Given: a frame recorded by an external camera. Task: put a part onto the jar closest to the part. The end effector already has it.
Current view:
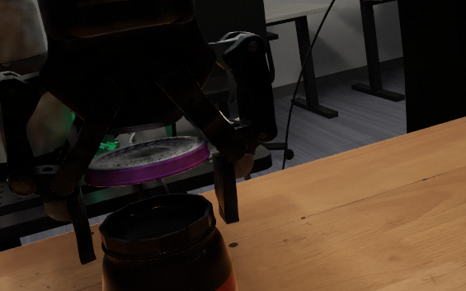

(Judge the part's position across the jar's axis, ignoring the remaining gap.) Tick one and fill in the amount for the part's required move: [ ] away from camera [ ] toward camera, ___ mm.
Toward camera, 5.3 mm

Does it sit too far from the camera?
Yes.

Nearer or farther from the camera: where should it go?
nearer

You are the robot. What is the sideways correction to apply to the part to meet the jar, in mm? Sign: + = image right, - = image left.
-1.2 mm

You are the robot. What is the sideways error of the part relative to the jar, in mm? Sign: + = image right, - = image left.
+1.2 mm

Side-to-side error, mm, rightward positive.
1.2 mm

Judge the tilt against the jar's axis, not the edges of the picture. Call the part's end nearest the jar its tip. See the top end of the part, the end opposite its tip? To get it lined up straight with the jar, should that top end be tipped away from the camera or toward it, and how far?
Toward the camera, 4.8 degrees.
